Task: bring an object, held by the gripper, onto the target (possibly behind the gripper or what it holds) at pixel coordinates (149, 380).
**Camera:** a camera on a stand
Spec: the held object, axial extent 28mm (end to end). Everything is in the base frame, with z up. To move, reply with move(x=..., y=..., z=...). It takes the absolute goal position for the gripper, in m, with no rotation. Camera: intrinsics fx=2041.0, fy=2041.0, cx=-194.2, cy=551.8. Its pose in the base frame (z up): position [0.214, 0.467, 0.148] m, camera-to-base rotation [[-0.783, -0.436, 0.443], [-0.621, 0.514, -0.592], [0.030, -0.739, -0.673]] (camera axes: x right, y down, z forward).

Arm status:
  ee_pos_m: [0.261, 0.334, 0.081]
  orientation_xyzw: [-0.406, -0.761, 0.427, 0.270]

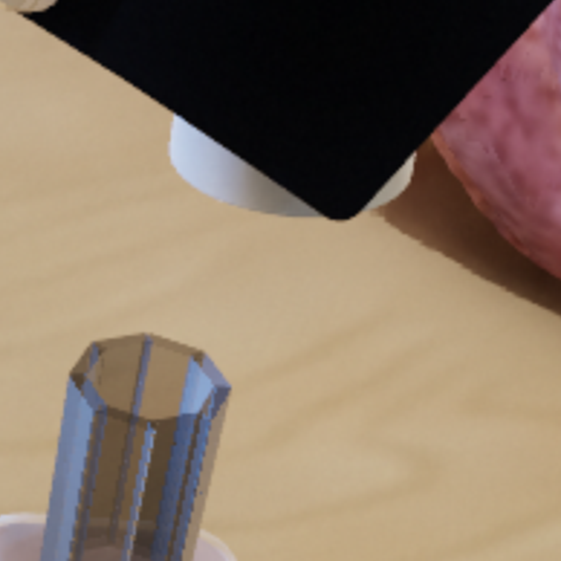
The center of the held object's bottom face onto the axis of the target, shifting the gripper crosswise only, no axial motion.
move(x=0.269, y=0.335, z=0.081)
